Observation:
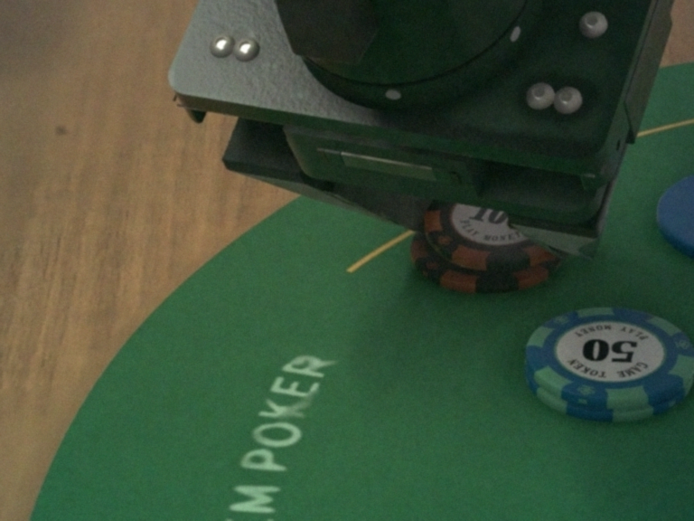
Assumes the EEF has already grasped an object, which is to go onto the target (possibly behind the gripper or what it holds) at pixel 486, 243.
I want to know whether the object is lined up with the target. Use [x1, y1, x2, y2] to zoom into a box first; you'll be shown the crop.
[340, 30, 650, 340]
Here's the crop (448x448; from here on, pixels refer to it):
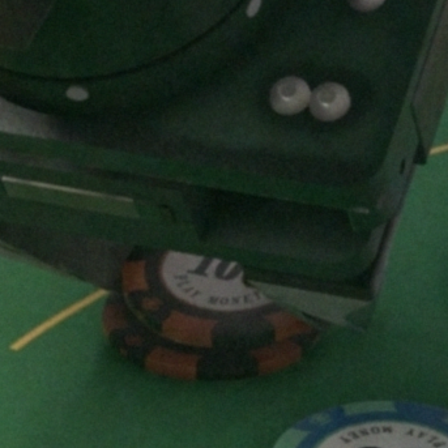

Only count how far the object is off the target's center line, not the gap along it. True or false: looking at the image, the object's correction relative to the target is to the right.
False

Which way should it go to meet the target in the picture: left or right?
Left

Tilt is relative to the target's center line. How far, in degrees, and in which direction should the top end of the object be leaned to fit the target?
3° to the right

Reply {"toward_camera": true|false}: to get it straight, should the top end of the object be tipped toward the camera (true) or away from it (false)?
{"toward_camera": false}

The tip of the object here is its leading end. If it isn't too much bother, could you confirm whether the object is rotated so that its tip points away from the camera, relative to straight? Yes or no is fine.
Yes

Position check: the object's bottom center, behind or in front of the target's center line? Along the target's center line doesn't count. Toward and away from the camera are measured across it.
In front

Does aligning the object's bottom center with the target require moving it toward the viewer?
No
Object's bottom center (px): (234, 281)
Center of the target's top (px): (212, 308)
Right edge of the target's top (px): (324, 308)
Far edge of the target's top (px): (212, 253)
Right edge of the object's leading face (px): (346, 276)
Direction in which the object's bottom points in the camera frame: [0.09, 0.79, 0.60]
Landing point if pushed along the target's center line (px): (234, 313)
